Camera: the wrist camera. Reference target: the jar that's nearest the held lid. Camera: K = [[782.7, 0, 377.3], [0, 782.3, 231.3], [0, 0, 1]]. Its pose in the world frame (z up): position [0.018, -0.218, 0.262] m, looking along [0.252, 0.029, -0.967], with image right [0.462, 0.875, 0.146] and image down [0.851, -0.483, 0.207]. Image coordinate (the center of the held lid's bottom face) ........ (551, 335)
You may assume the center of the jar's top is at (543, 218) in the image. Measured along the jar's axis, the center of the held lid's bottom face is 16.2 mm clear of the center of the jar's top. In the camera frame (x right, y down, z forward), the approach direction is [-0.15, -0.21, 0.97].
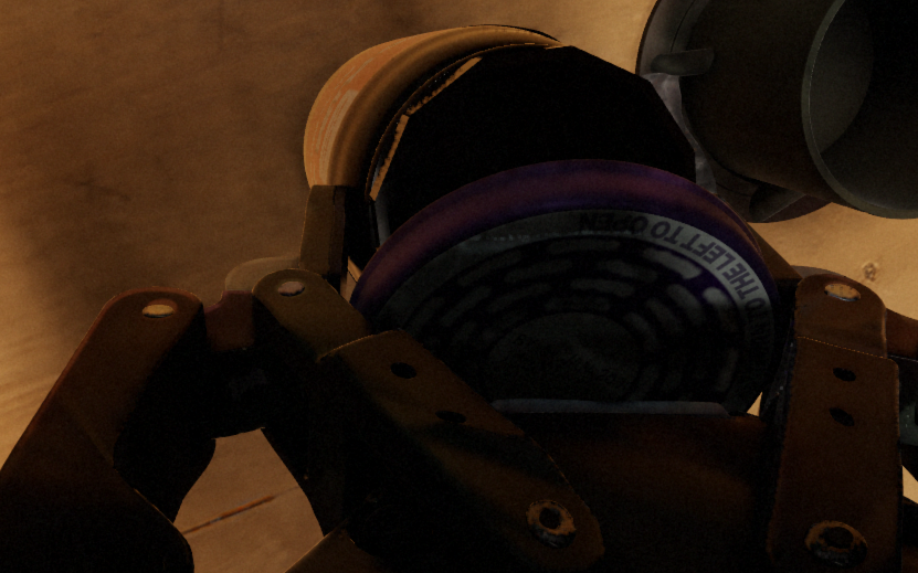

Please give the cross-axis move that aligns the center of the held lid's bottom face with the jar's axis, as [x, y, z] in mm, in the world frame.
[-12.4, 10.8, 0.0]

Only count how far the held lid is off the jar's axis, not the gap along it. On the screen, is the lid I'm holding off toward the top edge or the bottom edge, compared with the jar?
bottom

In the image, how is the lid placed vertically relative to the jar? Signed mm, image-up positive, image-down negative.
-16.0 mm

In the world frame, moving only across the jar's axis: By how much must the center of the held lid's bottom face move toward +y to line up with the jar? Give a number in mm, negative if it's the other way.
10.8

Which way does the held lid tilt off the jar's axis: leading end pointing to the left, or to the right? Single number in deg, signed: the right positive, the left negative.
7

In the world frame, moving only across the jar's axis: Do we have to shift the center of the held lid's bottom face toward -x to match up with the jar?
Yes

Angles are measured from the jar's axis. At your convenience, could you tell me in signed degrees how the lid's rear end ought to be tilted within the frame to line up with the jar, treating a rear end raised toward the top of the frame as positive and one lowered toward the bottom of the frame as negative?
+24°

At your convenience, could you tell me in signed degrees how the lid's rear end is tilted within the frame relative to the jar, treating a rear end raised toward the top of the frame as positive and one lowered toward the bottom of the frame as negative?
-24°

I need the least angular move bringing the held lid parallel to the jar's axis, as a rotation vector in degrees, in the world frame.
[-18, -18, 0]
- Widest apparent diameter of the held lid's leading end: 428 px
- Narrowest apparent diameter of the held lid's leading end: 301 px
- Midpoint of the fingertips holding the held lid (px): (501, 214)
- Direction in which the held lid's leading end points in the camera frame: [-0.01, -0.59, 0.81]
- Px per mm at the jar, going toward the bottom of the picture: 5.5
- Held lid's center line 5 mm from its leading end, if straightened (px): (563, 346)
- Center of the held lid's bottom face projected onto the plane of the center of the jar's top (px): (519, 305)
